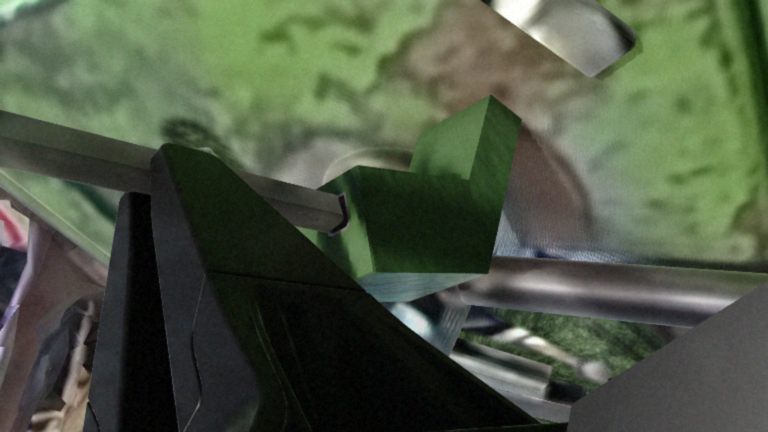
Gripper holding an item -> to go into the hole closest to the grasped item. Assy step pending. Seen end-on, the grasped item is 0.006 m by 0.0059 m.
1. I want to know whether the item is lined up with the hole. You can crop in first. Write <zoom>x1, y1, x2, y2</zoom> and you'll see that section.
<zoom>250, 160, 400, 310</zoom>
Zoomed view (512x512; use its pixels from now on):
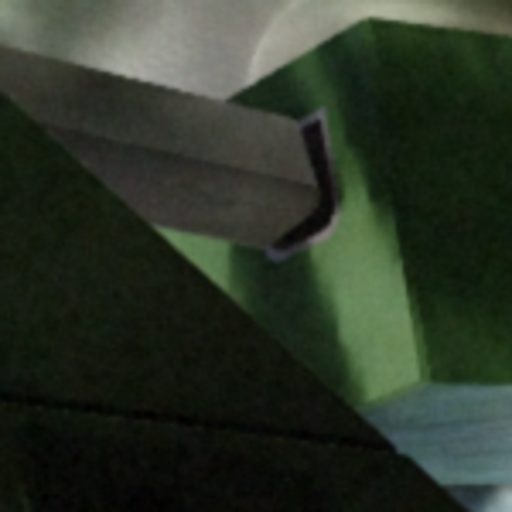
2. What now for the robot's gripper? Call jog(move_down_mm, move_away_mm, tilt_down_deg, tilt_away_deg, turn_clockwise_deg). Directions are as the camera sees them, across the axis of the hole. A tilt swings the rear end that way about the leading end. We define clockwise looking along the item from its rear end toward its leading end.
jog(-0.1, 1.8, 6, 5, 14)
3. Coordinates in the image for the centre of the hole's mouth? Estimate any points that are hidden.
[294, 188]
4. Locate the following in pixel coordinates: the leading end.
[287, 190]
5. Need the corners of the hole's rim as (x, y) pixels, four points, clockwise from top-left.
[254, 154], [320, 118], [337, 223], [270, 257]
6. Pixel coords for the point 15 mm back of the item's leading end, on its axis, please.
[88, 145]
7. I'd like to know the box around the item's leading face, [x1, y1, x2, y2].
[243, 122, 332, 258]
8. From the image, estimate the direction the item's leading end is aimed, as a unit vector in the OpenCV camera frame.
[0.68, 0.16, 0.71]
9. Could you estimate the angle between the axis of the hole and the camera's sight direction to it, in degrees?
53 degrees
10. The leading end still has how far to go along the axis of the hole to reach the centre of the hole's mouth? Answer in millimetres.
1.9 mm
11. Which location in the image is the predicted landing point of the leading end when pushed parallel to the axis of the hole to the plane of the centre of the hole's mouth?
[312, 192]
